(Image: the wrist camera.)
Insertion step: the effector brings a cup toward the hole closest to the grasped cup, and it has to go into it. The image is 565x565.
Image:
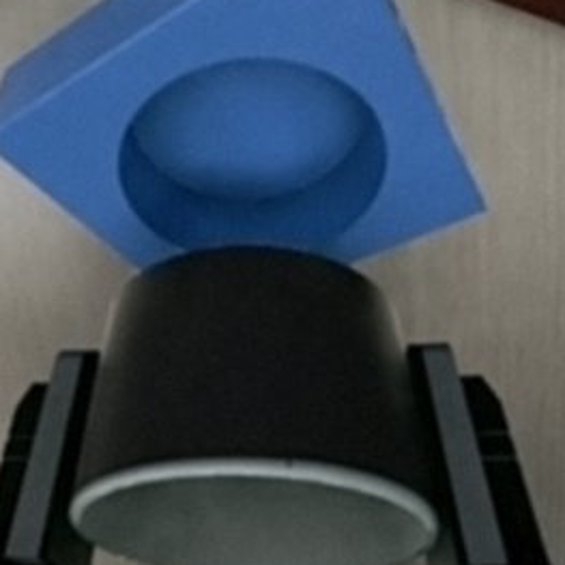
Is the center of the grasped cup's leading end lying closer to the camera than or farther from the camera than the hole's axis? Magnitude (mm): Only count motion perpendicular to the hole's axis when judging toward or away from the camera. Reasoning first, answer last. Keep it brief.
Leading end at (252, 327), hole at (252, 176)
Gap along the axis ≈ 35.4 mm
Pushed straight in, it lands at (245, 204)
Its miss has a component of 27.7 px farther from the camera
Scale that way ≈ 3.07 px/mm
Offset = 27.7 / 3.07 = 9.0 mm
=> farther, 9.0 mm
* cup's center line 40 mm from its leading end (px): (247, 535)
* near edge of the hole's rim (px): (246, 57)
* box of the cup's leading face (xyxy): [116, 237, 391, 391]
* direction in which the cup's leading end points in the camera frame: [0.05, -0.76, 0.65]
